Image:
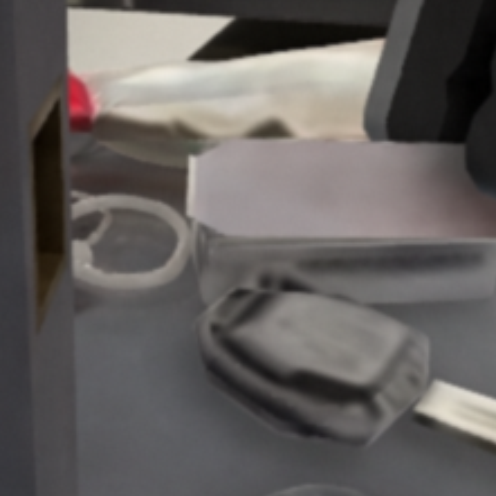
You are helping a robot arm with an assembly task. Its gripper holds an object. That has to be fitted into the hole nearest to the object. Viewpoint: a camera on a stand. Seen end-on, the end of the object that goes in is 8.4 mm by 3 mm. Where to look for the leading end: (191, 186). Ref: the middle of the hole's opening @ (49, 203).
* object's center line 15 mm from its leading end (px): (354, 189)
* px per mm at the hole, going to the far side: 2.9
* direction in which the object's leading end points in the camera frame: [-0.95, -0.01, -0.32]
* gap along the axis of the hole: 10.1 mm
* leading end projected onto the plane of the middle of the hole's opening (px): (69, 177)
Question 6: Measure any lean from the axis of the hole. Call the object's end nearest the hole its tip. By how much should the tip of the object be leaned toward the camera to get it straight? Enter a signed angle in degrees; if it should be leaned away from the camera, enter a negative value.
-23°
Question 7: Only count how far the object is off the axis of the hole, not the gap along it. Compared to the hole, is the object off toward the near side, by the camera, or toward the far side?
Toward the far side, 6.9 mm.
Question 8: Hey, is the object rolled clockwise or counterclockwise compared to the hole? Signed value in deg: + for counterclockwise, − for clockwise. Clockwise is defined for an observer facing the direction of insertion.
-21
